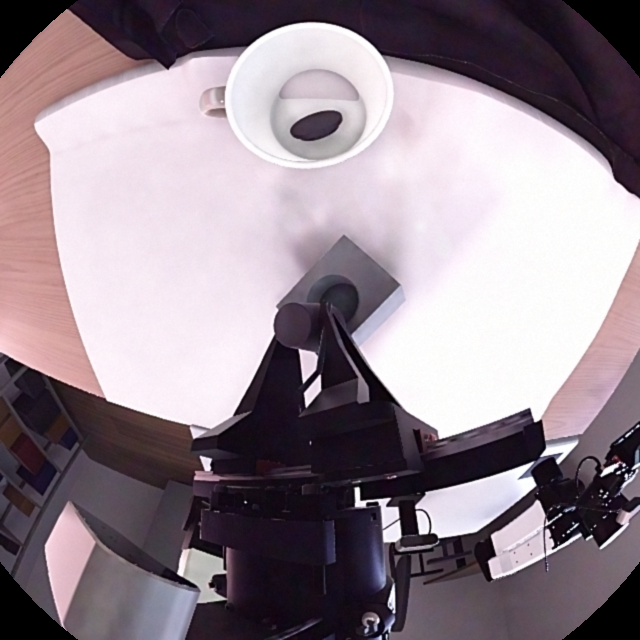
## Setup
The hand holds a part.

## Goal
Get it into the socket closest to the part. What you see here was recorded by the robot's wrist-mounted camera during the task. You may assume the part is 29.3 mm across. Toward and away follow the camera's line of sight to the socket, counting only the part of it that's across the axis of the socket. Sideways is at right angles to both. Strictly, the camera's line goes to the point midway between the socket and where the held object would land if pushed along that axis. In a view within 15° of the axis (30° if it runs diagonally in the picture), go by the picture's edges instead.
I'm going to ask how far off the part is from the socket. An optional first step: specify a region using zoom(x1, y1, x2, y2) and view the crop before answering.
zoom(260, 260, 440, 440)
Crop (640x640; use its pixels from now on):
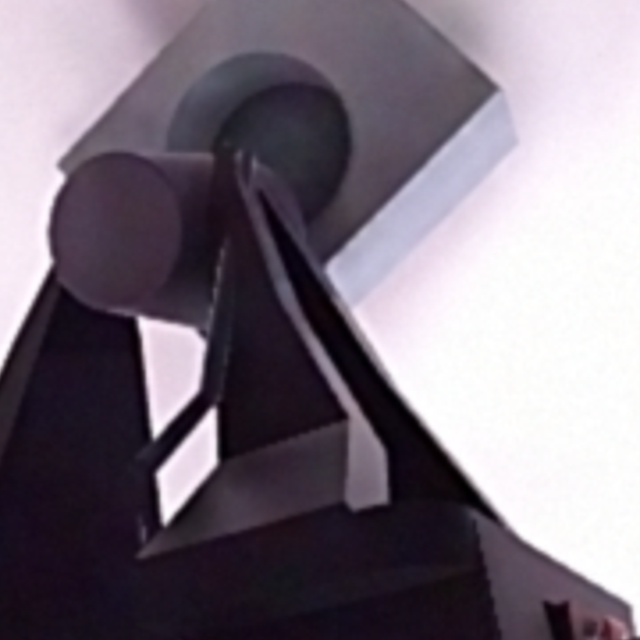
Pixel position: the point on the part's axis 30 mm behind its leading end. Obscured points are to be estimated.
(128, 232)
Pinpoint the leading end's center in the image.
(222, 243)
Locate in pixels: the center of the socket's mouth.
(255, 145)
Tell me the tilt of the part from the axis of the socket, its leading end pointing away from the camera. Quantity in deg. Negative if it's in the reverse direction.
-3
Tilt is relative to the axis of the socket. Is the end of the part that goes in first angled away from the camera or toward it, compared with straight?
toward
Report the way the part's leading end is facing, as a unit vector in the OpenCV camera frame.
[0.44, 0.08, 0.90]
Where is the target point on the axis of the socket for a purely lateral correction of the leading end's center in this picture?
(244, 138)
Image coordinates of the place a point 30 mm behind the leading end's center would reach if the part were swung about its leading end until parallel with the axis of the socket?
(145, 219)
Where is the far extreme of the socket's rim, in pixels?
(175, 109)
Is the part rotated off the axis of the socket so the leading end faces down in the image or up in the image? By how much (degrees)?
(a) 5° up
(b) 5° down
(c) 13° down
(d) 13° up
a
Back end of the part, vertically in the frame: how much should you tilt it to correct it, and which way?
5°, up
